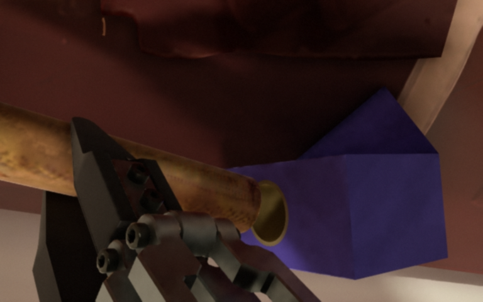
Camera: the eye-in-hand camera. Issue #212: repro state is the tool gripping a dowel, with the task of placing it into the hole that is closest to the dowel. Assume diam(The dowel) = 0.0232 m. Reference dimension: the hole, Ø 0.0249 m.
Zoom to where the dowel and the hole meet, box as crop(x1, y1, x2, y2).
crop(150, 122, 330, 302)
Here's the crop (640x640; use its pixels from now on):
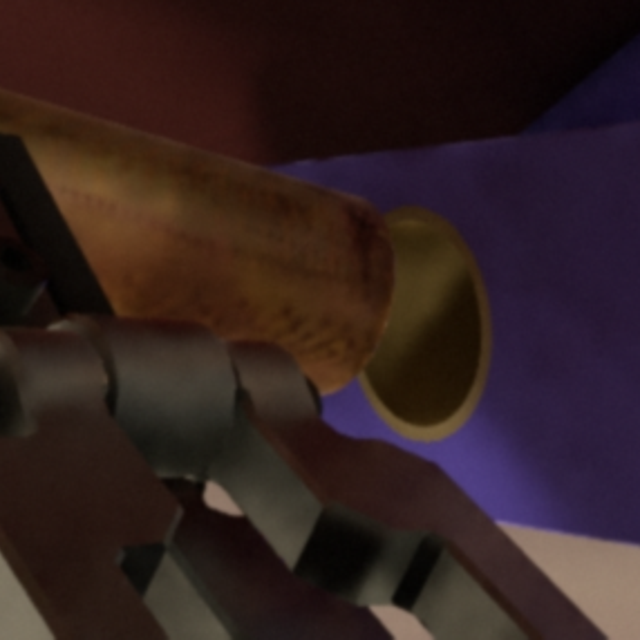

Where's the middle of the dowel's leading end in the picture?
(339, 296)

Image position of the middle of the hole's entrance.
(414, 323)

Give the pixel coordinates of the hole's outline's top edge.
(404, 220)

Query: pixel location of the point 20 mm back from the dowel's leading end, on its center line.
(192, 257)

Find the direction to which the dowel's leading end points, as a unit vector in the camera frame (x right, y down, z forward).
[0.81, 0.27, 0.51]

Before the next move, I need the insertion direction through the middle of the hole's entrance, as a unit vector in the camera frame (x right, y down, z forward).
[0.82, 0.00, 0.58]

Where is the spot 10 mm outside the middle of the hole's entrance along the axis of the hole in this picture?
(347, 329)

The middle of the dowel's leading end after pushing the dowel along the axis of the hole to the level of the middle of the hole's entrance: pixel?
(425, 288)

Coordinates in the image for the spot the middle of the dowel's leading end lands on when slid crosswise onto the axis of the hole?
(329, 331)

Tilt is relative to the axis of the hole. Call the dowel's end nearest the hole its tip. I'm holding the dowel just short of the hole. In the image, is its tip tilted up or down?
Down

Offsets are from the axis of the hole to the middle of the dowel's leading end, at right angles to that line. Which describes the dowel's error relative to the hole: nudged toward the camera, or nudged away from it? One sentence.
It's nudged toward the camera.

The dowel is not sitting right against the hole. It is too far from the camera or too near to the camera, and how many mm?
Too near to the camera, by 3 mm.

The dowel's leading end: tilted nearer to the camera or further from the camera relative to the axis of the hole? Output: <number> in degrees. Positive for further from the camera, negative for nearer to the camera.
-1
